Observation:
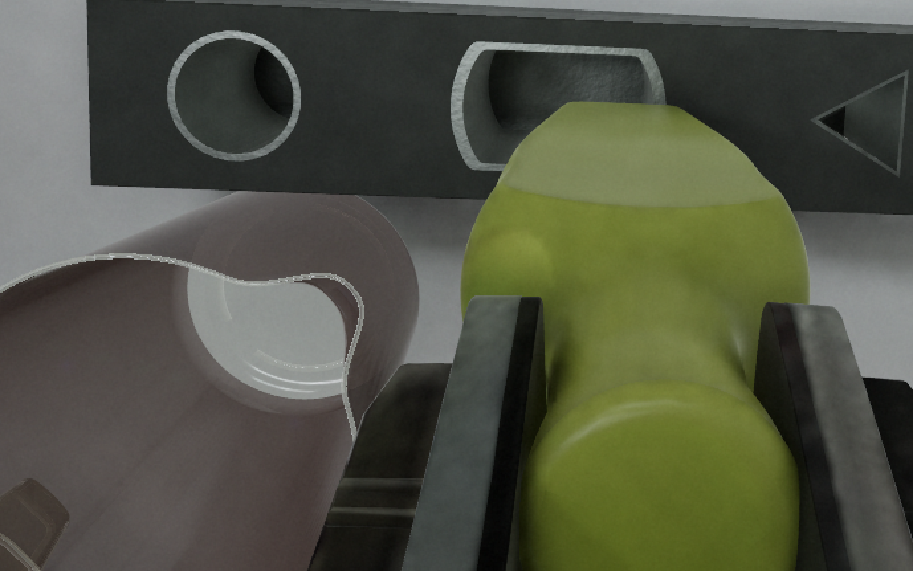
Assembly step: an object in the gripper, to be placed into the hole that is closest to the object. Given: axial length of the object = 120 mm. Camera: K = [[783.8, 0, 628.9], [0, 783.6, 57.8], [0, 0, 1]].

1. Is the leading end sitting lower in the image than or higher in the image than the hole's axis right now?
Lower
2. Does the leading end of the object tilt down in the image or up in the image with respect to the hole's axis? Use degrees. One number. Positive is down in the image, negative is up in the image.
0
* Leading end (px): [621, 152]
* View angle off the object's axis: 13 degrees
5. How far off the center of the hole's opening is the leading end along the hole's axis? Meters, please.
Unclear from nearly end-on: roughly 0.000 to 0.005 m. A side view would settle it.
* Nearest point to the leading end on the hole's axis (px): [558, 111]
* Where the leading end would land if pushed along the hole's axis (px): [620, 149]
